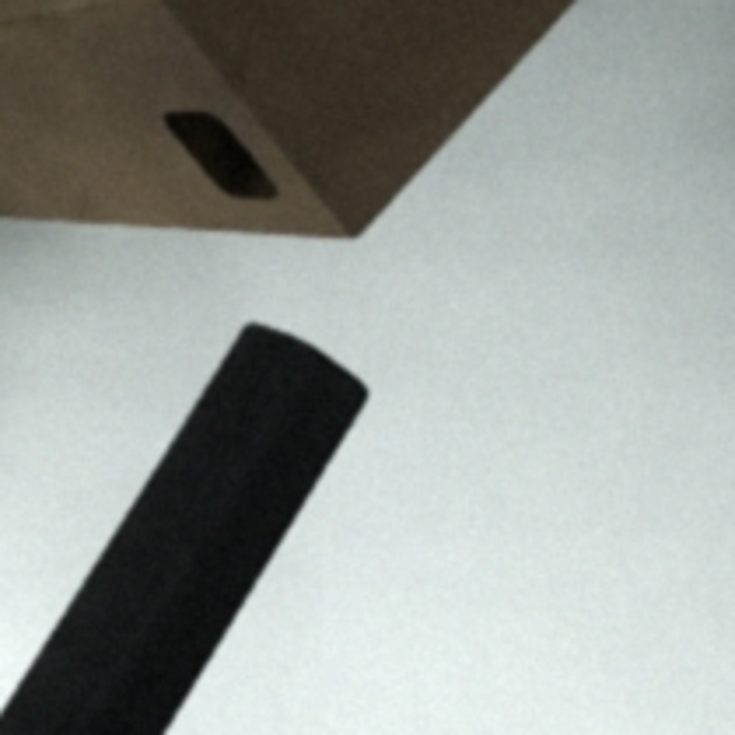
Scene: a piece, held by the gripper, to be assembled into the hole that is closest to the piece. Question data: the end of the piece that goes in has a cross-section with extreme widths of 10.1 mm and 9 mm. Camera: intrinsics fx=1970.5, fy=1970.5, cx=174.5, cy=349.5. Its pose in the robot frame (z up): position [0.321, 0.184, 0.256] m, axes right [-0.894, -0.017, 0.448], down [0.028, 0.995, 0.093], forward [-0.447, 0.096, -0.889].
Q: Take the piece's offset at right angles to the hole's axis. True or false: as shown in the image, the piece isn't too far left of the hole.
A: True
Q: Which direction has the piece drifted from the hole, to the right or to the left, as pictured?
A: It has drifted to the right.
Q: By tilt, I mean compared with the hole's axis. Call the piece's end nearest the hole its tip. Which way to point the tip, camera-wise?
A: Away from the camera.
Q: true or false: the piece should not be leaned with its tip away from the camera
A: false
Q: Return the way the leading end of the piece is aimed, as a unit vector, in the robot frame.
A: [-0.54, -0.84, 0.08]
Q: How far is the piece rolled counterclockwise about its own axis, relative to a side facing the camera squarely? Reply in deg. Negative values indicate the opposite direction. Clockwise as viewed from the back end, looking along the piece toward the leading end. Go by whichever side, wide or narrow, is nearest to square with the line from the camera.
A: -33
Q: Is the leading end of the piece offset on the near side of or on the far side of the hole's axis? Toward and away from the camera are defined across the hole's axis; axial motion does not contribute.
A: near side
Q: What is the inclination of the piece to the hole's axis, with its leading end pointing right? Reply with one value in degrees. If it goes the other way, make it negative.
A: -11
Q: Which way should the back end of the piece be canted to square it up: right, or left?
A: It should be canted left.
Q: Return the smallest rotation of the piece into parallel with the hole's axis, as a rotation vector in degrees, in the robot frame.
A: [3, -3, -14]
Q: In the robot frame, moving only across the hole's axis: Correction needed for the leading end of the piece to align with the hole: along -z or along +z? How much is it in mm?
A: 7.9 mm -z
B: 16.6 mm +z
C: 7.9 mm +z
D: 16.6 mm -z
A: D
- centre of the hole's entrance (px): [220, 155]
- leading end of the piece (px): [311, 353]
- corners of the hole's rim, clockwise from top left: [155, 112], [214, 109], [287, 199], [225, 198]
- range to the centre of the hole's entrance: 17.1 cm
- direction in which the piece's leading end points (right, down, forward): [0.53, -0.84, 0.09]
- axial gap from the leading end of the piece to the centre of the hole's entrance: 10.9 mm
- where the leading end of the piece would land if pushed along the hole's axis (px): [397, 258]
